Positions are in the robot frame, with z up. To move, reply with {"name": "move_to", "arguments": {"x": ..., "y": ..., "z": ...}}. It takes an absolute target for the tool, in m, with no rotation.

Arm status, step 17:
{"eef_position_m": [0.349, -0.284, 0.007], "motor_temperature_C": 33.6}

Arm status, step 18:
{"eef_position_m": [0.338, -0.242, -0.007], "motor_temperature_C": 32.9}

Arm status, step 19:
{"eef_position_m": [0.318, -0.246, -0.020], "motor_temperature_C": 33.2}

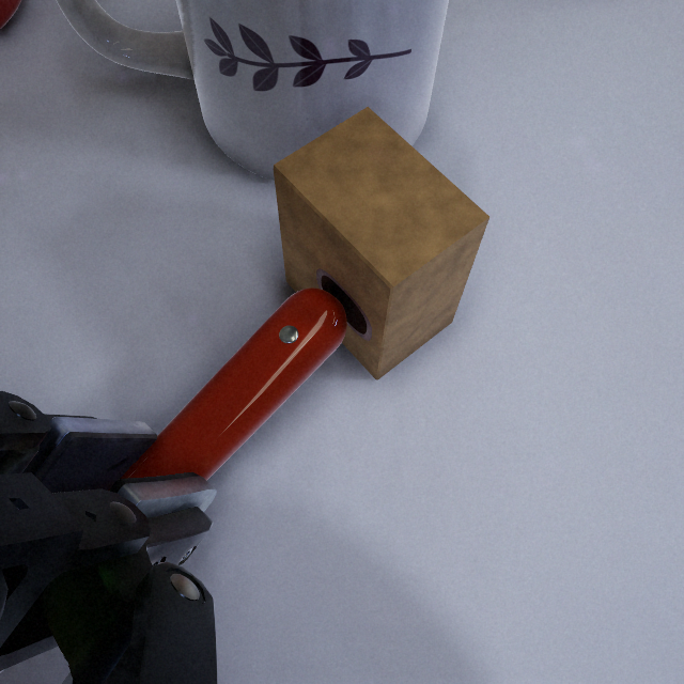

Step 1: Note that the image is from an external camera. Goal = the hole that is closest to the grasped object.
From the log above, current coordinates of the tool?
[0.318, -0.246, -0.020]
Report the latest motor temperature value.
33.2 C
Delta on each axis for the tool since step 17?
[-0.031, 0.038, -0.027]
